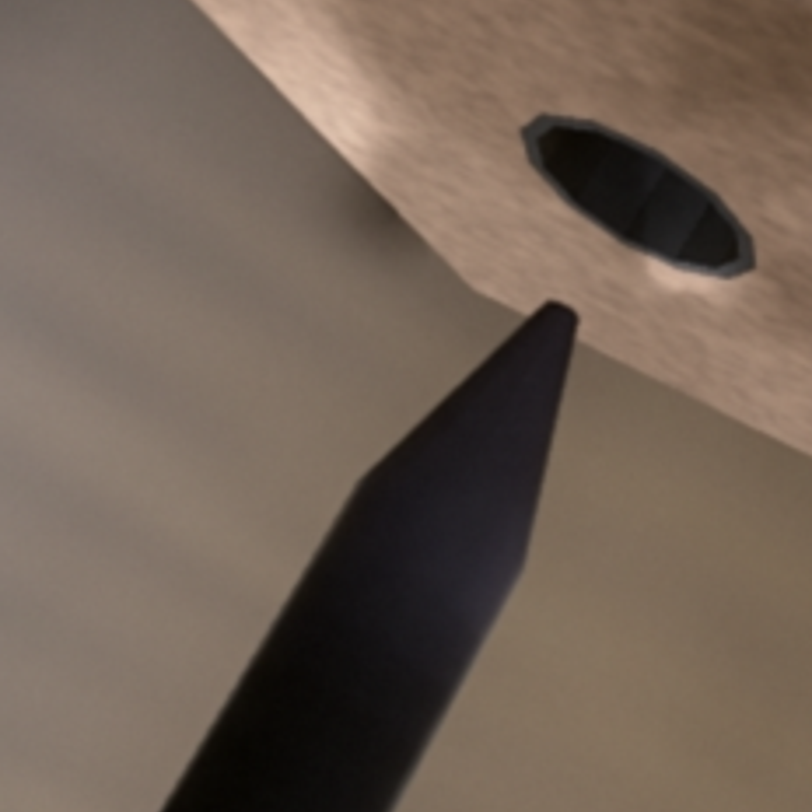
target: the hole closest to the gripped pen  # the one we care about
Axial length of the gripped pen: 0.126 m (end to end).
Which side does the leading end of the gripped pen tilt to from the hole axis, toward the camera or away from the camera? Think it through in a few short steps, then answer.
If it were straight, the gripped pen would be seen about 73° from end-on
It's seen about 65° from end-on
Its rear end leans 73 - 65 = 8° toward the camera, so its leading end points away from the camera
=> away
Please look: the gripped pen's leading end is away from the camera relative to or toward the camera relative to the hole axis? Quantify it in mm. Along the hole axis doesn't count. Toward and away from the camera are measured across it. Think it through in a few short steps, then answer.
Leading end at (561, 311), hole at (637, 198)
Gap along the axis ≈ 5.8 mm
Pushed straight in, it lands at (624, 212)
Its miss has a component of 18.7 px away from the camera
Scale that way ≈ 7.36 px/mm
Offset = 18.7 / 7.36 = 2.5 mm
=> 2.5 mm away
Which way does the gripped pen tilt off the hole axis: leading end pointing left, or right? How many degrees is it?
3° left
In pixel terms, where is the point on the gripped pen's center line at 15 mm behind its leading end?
(416, 567)
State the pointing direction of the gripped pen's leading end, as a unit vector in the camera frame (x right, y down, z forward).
[0.49, -0.84, 0.23]
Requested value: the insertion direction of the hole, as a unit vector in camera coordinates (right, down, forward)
[0.54, -0.84, 0.10]
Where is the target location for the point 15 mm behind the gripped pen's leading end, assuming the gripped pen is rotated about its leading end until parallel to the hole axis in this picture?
(398, 568)
